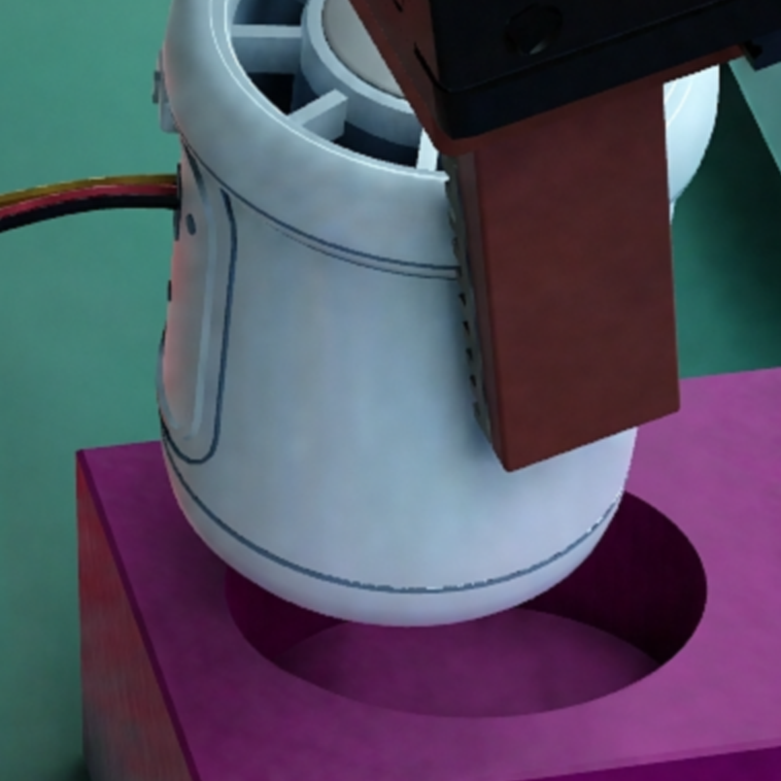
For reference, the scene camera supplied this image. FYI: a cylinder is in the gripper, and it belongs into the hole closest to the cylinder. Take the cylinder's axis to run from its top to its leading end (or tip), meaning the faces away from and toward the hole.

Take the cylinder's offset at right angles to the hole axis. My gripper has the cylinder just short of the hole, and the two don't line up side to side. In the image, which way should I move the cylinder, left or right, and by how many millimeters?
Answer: Right, 8.3 mm
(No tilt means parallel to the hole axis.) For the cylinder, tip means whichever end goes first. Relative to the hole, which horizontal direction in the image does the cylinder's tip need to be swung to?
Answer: Right
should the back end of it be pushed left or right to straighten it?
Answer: left
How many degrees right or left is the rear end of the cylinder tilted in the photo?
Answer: 5° right.
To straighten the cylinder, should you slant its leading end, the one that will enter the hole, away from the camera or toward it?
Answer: toward
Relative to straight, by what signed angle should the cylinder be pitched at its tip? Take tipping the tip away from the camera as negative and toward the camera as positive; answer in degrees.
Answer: +12°
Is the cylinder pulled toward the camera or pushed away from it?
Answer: pushed
